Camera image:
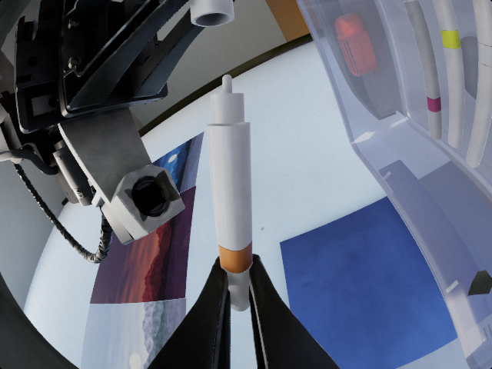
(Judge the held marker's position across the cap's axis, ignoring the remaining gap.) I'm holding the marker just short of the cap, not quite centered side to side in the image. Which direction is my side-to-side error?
Rightward.

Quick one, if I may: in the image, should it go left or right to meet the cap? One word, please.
left

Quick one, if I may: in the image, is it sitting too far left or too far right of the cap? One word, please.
right

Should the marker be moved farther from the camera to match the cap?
Yes

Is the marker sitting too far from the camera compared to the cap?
No

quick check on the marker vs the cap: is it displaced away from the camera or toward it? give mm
toward the camera, 2 mm

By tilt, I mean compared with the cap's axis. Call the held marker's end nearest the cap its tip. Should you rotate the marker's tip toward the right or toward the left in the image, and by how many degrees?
Toward the left, 4°
